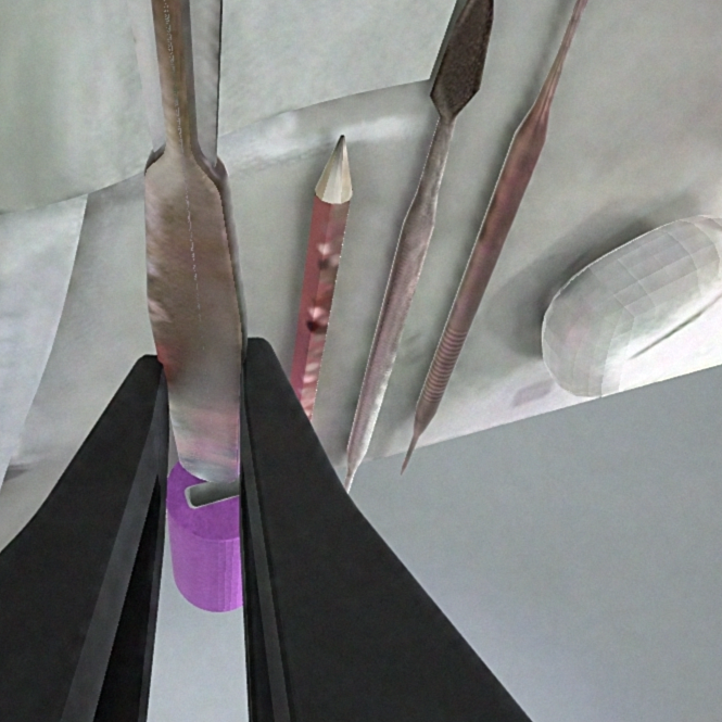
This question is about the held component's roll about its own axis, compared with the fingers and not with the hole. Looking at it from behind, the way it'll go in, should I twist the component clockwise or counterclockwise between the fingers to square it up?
counterclockwise
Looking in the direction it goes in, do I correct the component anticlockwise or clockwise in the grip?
anticlockwise
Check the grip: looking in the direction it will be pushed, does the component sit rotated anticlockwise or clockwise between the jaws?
It sits rotated clockwise between the jaws.
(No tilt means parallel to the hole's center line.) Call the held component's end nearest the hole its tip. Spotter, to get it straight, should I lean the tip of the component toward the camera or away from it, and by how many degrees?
Toward the camera, 18°
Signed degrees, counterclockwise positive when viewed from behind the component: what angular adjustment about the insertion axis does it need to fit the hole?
+34
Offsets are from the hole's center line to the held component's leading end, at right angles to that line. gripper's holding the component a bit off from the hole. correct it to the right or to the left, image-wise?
to the right
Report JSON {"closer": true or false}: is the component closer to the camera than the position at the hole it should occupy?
{"closer": true}
